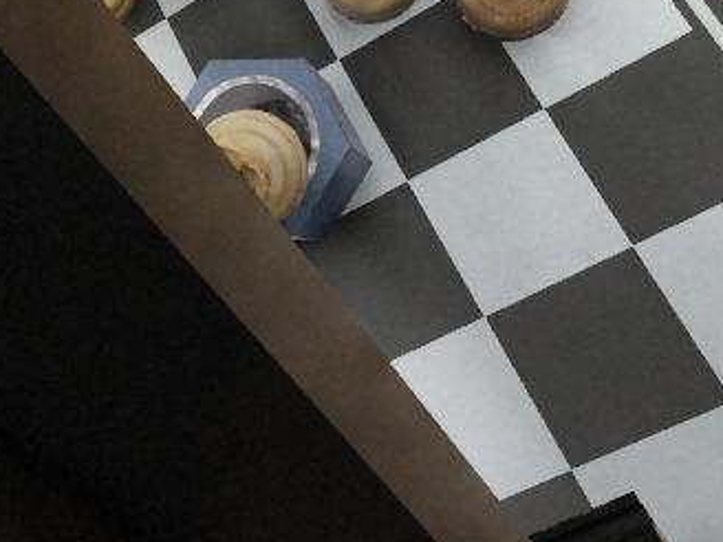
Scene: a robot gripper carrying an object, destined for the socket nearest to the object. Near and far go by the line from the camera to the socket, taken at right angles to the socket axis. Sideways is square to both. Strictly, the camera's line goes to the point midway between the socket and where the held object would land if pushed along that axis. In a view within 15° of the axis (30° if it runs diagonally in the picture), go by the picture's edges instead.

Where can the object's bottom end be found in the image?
(249, 169)

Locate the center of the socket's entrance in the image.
(250, 144)

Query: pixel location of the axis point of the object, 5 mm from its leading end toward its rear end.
(246, 172)

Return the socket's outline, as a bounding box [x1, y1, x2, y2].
[192, 82, 311, 207]

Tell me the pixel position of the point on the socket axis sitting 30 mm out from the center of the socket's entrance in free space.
(210, 124)

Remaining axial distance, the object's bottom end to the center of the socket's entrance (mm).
5 mm

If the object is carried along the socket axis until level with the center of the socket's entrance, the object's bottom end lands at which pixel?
(255, 171)

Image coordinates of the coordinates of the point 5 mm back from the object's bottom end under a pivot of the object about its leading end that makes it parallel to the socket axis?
(243, 166)

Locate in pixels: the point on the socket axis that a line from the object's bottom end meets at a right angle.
(244, 141)

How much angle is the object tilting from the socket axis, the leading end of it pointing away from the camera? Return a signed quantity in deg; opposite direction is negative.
12

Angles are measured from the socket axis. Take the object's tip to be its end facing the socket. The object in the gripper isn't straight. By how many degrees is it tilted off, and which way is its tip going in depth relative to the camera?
12°, tip away from the camera

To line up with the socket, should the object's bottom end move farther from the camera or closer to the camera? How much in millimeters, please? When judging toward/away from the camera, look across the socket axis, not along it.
4 mm farther

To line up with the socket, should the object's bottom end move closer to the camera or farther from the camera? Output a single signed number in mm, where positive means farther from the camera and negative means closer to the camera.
4

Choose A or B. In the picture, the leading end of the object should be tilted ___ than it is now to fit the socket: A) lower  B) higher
A
